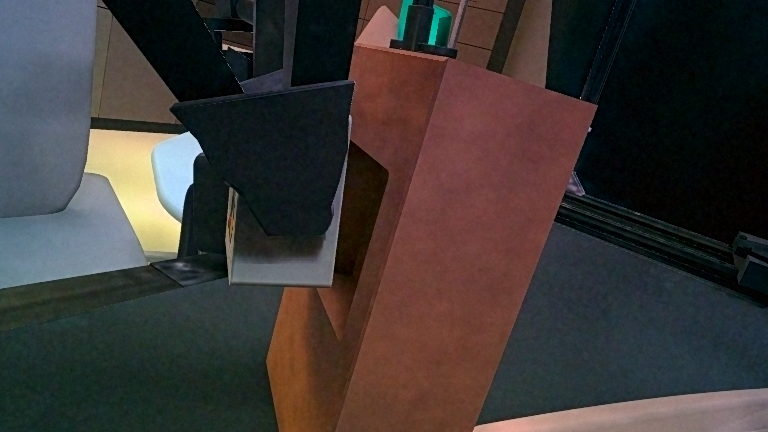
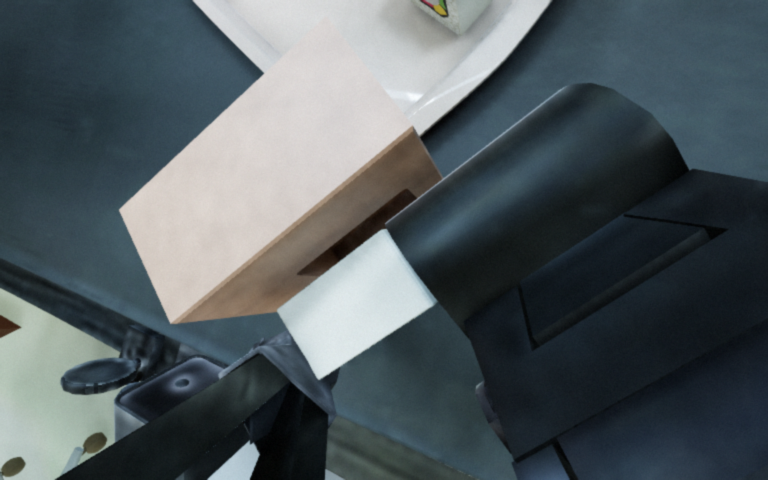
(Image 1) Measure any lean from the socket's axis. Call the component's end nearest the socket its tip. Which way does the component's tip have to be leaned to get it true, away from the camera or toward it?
Away
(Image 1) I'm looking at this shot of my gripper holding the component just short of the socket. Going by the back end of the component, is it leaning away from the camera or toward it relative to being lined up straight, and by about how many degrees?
Away from the camera, 3°
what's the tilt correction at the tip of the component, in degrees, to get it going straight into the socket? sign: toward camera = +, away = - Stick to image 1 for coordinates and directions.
-3°
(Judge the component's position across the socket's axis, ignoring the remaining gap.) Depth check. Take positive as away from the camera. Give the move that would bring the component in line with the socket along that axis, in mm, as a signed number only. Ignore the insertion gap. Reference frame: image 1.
-5
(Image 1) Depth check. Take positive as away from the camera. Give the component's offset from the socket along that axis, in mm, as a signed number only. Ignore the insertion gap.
+5
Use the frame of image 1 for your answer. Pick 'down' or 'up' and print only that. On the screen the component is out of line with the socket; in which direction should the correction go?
down
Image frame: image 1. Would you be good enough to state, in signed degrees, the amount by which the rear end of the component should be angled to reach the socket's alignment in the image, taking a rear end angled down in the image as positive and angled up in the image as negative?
-6°
